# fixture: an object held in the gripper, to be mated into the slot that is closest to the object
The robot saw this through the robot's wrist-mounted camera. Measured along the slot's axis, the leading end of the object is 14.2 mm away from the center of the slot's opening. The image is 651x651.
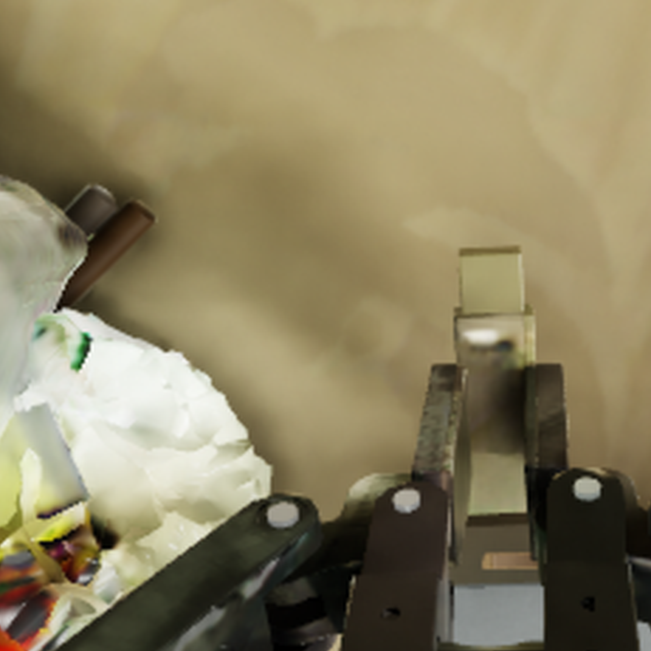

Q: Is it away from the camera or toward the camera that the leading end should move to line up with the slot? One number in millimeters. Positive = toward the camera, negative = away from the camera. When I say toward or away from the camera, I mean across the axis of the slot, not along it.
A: -5.7
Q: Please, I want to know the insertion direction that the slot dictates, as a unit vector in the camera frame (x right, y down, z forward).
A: [0.04, 0.99, 0.11]
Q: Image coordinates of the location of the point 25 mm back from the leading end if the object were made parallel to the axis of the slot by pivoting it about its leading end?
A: (497, 388)
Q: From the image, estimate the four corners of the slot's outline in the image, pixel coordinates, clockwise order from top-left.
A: (490, 554), (563, 552), (564, 566), (488, 568)
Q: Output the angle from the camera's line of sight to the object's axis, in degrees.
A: 58
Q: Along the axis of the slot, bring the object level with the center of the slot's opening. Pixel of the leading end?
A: (505, 571)
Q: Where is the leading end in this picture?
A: (502, 506)
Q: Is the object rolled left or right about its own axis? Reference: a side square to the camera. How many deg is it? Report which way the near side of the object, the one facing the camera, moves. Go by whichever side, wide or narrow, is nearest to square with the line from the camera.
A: 0 degrees
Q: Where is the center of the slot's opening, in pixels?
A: (526, 560)
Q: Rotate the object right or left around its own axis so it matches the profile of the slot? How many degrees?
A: 3 degrees left
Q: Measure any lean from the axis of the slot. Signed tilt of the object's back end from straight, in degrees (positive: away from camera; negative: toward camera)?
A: -13°
